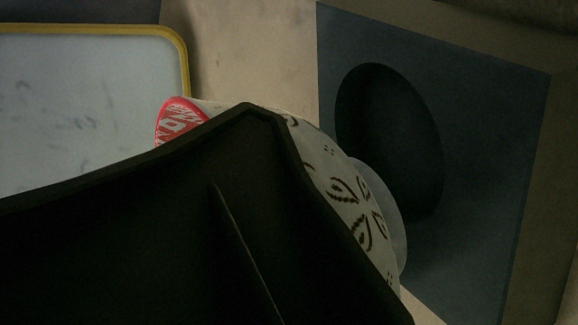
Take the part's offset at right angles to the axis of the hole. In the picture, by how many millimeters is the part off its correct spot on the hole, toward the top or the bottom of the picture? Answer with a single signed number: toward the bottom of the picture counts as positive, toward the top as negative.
+22.3 mm

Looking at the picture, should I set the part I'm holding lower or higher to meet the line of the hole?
higher

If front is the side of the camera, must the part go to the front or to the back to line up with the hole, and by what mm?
To the front, 12.7 mm.

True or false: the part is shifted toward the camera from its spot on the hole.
False

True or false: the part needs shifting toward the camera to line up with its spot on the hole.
True
